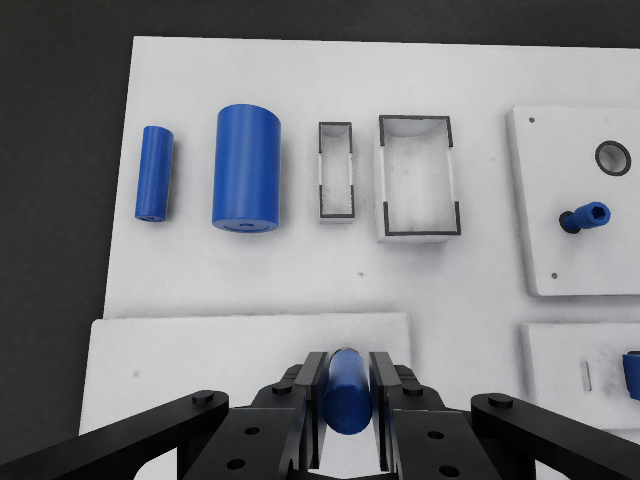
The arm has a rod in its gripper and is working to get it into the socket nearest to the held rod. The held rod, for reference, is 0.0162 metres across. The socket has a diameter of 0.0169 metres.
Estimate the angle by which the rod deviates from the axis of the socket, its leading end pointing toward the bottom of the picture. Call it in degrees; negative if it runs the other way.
-5
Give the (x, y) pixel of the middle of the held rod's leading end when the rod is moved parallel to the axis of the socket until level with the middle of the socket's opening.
(346, 364)
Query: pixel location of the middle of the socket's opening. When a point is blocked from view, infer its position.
(346, 366)
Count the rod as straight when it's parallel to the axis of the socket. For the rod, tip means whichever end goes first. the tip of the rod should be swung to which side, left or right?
left
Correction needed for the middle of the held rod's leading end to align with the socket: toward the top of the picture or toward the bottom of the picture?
Down
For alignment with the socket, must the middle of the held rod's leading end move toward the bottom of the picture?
Yes
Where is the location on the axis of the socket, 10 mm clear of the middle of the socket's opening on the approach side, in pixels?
(349, 370)
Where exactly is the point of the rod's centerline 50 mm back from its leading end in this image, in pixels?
(346, 408)
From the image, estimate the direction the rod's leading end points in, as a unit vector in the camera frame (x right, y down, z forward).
[0.09, 0.10, 0.99]
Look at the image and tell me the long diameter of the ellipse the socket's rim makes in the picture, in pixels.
38 px
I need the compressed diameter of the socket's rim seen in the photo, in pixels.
35 px
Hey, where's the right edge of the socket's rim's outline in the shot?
(364, 366)
